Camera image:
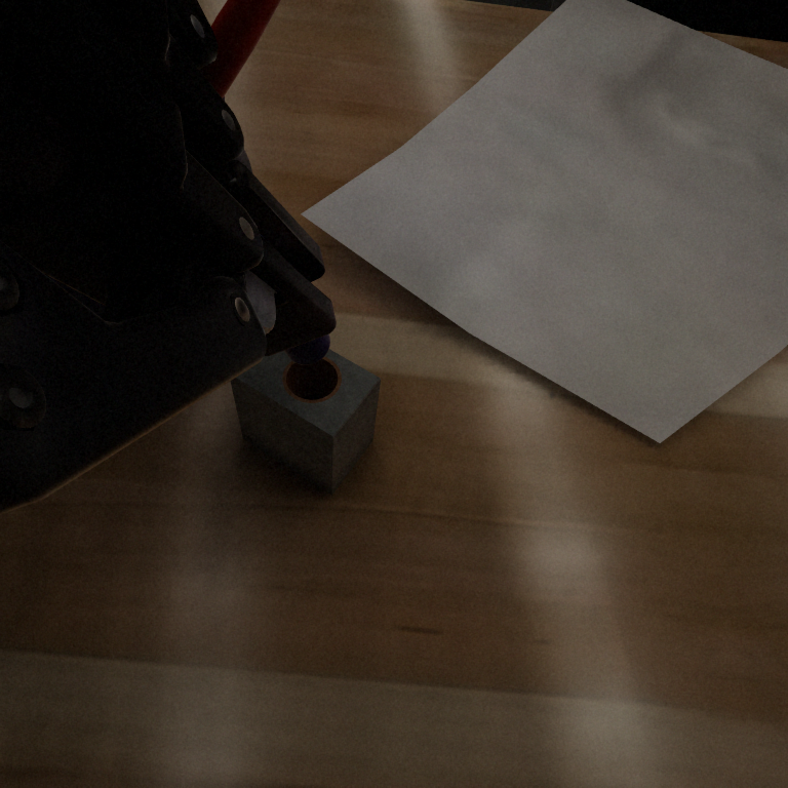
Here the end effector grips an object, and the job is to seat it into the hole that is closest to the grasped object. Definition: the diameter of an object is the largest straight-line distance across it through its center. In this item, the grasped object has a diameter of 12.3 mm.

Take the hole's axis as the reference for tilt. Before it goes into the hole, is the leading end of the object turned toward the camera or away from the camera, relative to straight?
away
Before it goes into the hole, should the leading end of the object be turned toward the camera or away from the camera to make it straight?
toward
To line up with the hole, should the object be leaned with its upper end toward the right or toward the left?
Its upper end should be leaned toward the right.
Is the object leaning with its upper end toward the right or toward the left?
Its upper end is leaning toward the left.
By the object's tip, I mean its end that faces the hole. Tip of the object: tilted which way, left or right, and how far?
17° to the right
